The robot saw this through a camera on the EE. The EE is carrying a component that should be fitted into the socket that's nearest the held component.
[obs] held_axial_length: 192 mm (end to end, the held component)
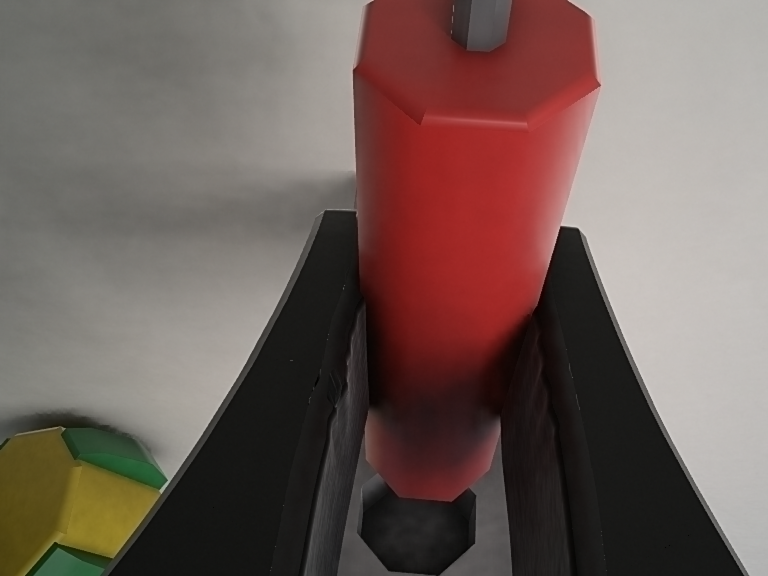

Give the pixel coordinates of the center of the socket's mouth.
[417, 513]

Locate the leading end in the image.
[428, 443]

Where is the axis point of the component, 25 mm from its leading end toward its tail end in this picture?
[438, 360]

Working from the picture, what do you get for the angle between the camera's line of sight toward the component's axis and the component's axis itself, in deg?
24

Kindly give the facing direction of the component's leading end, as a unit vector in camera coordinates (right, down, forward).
[0.00, 0.57, 0.82]

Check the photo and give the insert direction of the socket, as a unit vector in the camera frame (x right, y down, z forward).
[-0.01, 0.56, 0.83]

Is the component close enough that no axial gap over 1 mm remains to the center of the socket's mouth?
no

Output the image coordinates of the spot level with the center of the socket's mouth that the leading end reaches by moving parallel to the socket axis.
[421, 497]

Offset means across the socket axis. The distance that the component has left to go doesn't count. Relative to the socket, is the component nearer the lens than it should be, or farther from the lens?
Farther

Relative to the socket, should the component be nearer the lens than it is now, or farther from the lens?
Nearer

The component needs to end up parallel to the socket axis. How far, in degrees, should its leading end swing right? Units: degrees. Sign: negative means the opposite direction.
0

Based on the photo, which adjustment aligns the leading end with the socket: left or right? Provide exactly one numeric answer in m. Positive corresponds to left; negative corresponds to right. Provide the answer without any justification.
0.0004

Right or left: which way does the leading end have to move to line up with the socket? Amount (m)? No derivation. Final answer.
0.0004 m left

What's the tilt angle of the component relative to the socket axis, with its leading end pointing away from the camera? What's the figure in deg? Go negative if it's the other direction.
0
